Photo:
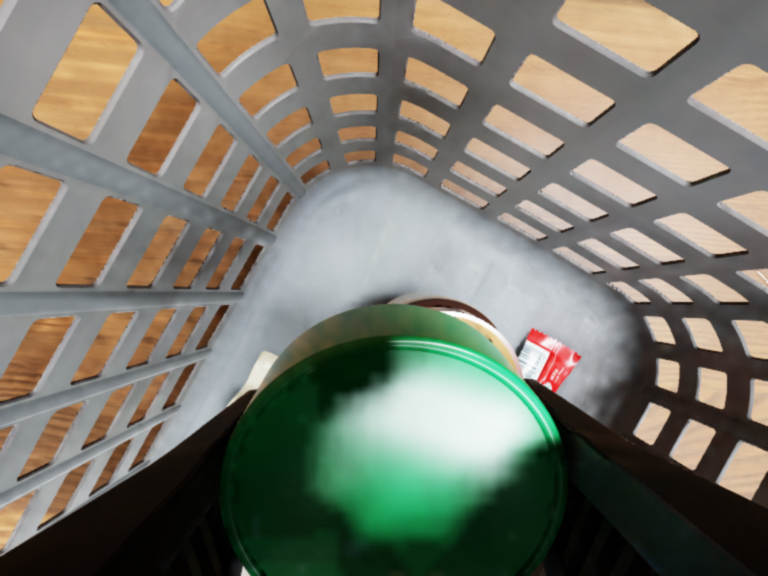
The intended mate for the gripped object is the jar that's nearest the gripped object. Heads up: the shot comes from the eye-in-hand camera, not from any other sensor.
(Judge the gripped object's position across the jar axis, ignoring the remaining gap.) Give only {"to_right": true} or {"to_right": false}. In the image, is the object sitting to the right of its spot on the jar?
{"to_right": false}
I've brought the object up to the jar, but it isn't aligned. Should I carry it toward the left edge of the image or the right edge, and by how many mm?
The right edge, 19 mm
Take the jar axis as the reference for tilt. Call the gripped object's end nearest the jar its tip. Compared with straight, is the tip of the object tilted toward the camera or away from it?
The tip is tilted 10° toward the camera.
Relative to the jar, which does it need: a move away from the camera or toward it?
away
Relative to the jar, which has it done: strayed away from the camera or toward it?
toward
